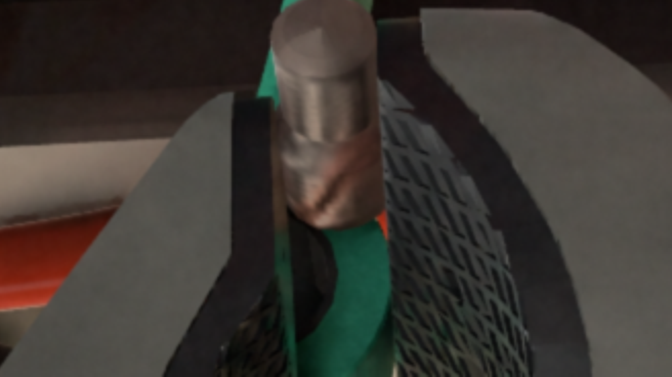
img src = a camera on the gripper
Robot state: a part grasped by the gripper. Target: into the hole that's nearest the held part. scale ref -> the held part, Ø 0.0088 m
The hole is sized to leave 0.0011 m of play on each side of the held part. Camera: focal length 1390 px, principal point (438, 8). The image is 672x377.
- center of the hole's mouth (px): (254, 277)
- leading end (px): (340, 187)
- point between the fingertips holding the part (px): (331, 86)
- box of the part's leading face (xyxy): [282, 139, 397, 237]
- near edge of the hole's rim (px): (265, 347)
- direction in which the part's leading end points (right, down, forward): [0.00, 0.63, 0.78]

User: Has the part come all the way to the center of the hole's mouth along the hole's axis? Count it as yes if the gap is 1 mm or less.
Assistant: yes
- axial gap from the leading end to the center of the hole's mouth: 1 mm
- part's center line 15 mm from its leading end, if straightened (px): (329, 91)
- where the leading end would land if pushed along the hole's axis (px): (340, 191)

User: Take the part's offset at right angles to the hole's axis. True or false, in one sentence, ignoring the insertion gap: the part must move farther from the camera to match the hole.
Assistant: False, it must not move farther from the camera.

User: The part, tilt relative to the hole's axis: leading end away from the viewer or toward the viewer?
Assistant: toward

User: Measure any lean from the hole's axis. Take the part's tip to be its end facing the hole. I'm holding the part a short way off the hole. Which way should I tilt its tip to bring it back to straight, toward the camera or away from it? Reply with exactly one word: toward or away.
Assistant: away
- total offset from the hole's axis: 10 mm
